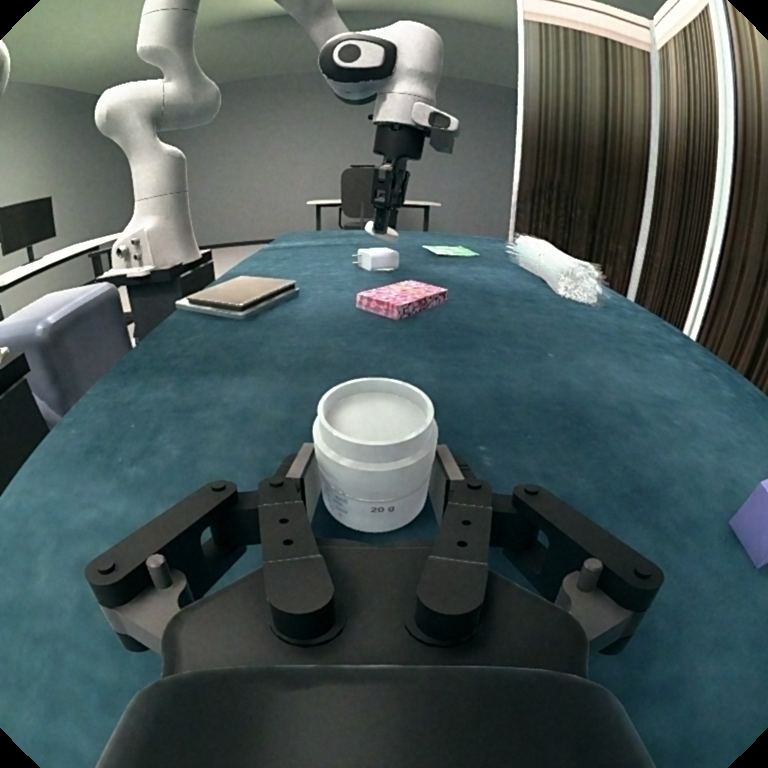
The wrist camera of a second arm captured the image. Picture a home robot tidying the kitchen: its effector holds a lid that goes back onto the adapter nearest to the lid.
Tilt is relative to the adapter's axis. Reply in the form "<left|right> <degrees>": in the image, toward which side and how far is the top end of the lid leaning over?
right 22.6
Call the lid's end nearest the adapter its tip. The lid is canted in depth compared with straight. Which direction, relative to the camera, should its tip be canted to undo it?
Toward the camera
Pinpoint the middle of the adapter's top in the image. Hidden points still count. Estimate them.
(378, 250)
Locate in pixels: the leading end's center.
(380, 235)
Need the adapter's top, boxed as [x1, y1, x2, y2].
[358, 247, 398, 253]
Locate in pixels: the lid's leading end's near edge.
(379, 239)
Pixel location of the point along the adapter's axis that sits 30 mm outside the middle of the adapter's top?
(378, 232)
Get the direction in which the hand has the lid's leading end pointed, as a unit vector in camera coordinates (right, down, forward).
[-0.41, 0.72, 0.57]
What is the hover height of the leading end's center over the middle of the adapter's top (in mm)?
26.4
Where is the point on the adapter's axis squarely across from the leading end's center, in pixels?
(378, 234)
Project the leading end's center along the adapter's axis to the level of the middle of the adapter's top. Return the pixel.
(380, 250)
